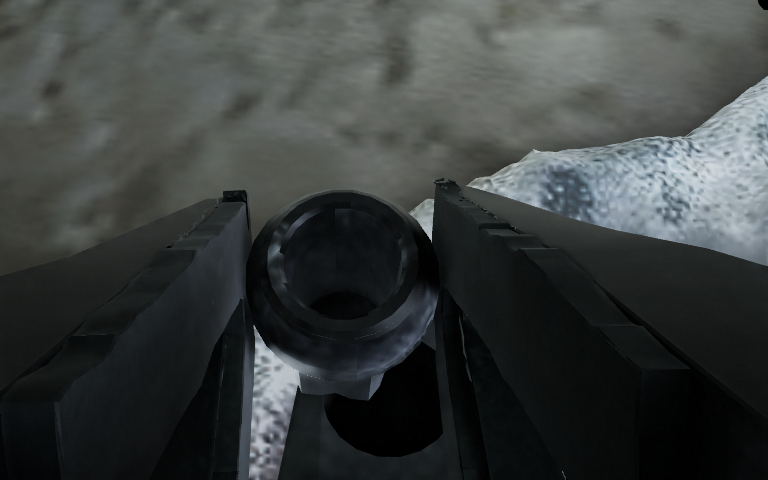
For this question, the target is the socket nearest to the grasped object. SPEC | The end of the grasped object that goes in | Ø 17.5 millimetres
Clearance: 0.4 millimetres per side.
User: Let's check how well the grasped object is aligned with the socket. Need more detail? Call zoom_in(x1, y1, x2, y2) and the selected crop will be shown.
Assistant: zoom_in(160, 90, 550, 480)
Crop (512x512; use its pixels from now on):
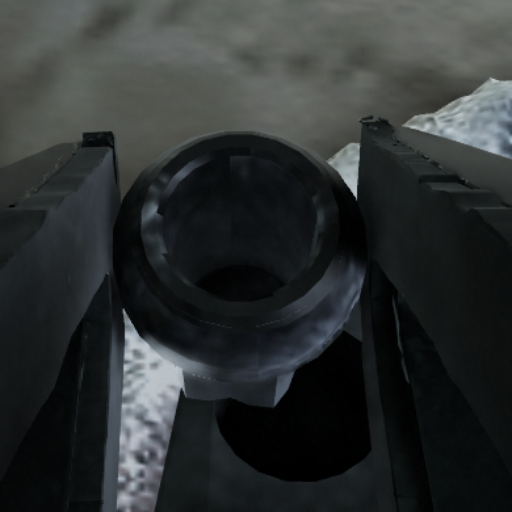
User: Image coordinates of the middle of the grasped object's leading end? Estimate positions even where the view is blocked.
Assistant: (239, 331)
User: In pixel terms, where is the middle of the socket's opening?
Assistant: (301, 397)
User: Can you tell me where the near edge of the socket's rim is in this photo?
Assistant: (298, 482)
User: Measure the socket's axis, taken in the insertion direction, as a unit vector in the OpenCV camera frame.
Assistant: [-0.04, 0.57, 0.82]
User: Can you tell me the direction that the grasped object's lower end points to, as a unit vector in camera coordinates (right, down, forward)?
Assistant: [-0.05, 0.42, 0.91]
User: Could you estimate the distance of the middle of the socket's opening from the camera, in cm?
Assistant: 12.4 cm
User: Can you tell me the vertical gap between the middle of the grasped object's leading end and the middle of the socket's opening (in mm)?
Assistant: 6.5 mm
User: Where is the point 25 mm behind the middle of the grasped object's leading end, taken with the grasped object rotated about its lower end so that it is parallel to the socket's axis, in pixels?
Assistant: (238, 192)
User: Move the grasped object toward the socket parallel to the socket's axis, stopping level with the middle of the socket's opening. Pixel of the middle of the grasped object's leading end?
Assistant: (239, 360)
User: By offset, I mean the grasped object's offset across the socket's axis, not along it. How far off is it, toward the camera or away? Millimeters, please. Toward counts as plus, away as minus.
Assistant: -4.0 mm
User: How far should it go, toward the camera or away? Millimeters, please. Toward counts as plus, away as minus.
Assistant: +4.0 mm
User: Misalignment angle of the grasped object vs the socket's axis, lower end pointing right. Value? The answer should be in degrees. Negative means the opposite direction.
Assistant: -0.9
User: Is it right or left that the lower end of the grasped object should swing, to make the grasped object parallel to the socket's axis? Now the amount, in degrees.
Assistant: Right, 0.9°
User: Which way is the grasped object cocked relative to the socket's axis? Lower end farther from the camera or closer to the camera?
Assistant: Farther
